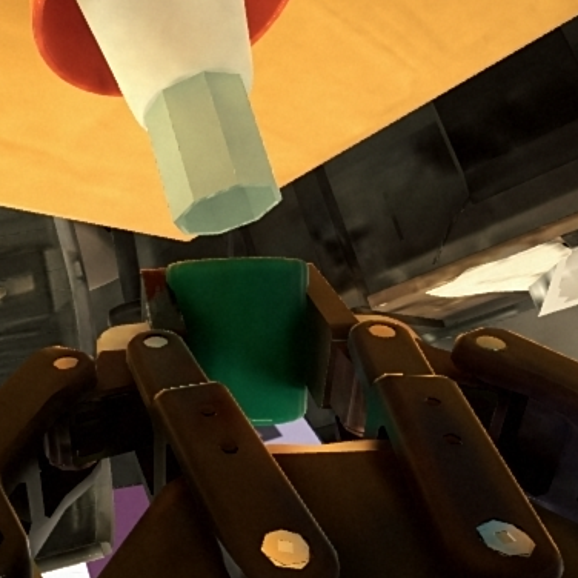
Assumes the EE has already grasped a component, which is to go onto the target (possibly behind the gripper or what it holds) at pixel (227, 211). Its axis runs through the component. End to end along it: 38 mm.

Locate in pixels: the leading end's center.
(235, 262)

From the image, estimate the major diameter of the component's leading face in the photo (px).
142 px

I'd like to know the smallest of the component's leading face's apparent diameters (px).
10 px

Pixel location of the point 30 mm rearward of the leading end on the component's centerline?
(236, 382)

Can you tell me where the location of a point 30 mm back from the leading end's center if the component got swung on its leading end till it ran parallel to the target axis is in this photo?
(270, 377)

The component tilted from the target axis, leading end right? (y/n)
Yes

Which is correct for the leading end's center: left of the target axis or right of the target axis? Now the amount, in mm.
Left, 1.9 mm

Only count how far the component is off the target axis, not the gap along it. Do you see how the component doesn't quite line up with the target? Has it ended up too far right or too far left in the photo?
It's ended up too far left.

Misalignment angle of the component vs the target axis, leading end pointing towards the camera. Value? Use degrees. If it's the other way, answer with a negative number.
+14

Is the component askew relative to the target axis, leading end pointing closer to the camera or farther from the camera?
Closer

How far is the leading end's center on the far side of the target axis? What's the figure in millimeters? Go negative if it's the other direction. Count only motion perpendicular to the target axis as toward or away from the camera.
-3.4
